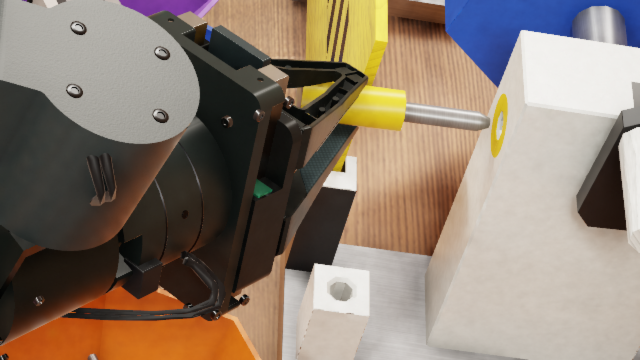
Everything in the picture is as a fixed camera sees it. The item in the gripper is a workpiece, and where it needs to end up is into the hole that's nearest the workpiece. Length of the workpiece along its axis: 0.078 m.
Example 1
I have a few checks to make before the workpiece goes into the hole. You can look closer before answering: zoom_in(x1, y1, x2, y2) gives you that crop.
zoom_in(410, 70, 530, 190)
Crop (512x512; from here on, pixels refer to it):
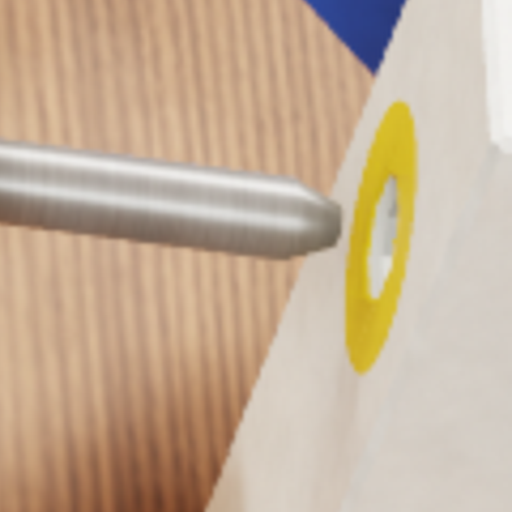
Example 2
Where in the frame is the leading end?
[338, 226]
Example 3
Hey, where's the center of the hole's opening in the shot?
[380, 236]
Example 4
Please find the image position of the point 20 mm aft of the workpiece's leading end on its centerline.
[132, 198]
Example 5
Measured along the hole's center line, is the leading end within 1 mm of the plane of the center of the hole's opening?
No
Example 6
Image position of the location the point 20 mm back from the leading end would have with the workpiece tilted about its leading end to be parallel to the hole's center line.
[131, 196]
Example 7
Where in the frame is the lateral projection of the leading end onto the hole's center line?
[342, 231]
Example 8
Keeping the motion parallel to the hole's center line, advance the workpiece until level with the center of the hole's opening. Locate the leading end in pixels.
[376, 231]
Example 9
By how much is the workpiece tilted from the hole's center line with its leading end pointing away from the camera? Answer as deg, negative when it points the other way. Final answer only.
+2
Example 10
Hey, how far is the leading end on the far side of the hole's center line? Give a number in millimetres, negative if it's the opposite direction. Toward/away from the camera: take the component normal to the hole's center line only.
+2.1
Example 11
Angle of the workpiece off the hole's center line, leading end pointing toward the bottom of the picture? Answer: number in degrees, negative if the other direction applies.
-1
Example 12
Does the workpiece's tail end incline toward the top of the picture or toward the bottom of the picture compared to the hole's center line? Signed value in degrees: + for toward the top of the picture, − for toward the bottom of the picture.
-1
